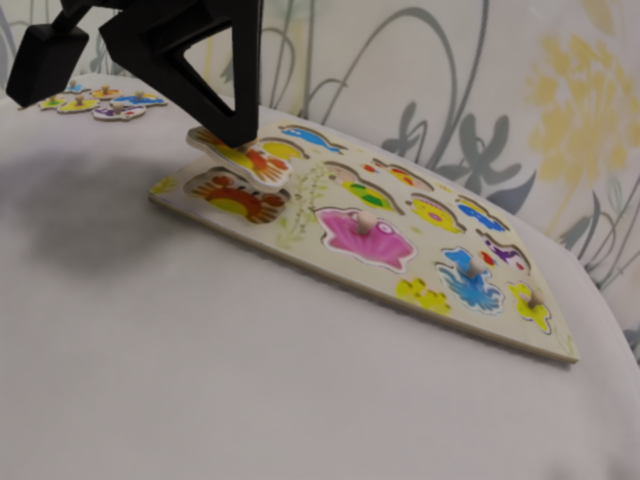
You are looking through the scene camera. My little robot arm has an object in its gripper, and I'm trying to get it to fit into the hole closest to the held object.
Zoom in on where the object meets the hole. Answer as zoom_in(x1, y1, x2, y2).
zoom_in(110, 110, 340, 340)
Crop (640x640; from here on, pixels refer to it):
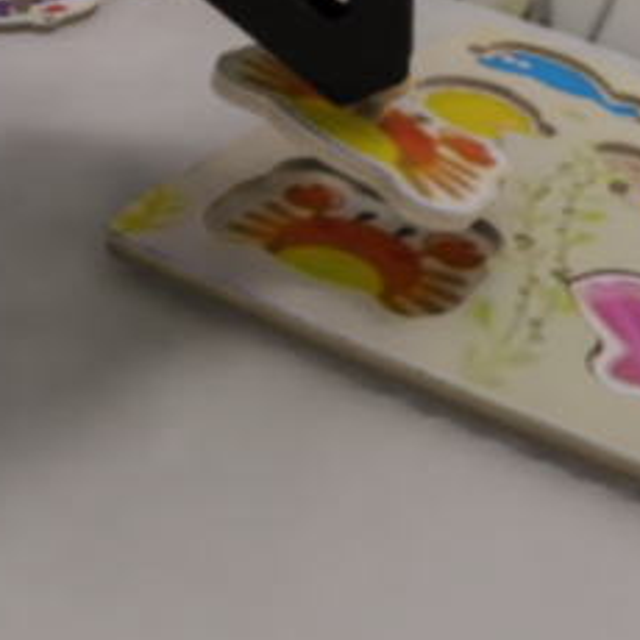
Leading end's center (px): (364, 129)
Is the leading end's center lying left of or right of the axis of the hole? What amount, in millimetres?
Left, 1.8 mm
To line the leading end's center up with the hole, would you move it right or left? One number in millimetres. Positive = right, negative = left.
1.8
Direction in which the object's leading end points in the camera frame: [-0.52, 0.70, 0.49]
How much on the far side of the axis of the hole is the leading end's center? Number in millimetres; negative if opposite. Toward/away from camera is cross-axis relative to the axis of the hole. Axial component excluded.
-0.3
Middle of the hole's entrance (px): (356, 224)
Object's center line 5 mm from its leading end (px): (374, 107)
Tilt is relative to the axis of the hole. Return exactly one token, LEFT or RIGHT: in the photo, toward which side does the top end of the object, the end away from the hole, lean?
RIGHT
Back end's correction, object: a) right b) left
b
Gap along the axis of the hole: 21.4 mm
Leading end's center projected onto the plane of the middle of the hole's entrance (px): (348, 223)
